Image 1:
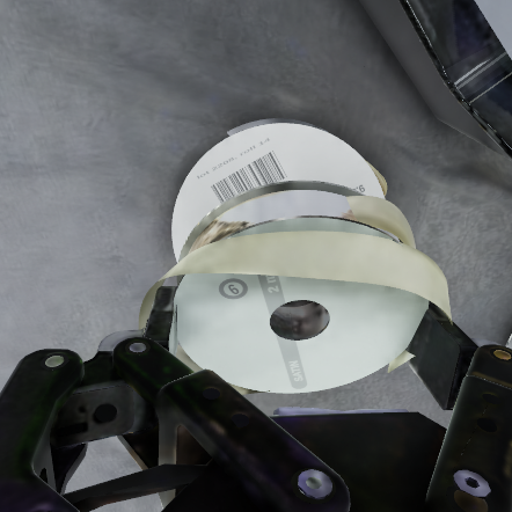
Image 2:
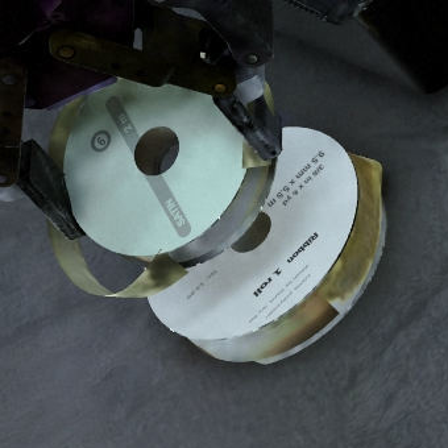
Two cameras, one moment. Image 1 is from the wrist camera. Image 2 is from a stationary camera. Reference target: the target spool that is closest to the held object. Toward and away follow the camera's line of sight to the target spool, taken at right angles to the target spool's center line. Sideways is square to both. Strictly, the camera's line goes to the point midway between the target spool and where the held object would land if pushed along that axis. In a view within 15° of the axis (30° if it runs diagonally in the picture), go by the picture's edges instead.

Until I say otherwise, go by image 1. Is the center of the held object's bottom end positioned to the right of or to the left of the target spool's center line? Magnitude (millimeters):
1 mm left
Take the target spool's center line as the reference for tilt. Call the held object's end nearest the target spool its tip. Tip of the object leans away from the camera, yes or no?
No
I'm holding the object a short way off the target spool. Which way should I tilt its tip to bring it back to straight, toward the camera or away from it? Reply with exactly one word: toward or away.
away
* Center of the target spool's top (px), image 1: [280, 236]
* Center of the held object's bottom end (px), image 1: [292, 279]
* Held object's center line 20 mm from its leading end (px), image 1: [299, 321]
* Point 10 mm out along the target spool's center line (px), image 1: [283, 244]
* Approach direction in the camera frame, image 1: [-0.04, -0.37, 0.93]
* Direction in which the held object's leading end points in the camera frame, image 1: [-0.03, -0.64, 0.77]
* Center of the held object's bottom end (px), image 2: [183, 166]
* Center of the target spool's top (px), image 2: [248, 231]
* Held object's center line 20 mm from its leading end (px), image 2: [156, 150]
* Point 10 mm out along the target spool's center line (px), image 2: [234, 217]
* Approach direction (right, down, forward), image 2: [0.52, 0.54, 0.66]
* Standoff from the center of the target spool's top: 46 mm
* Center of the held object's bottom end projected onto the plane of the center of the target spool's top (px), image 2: [247, 233]
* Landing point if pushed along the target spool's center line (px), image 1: [278, 237]
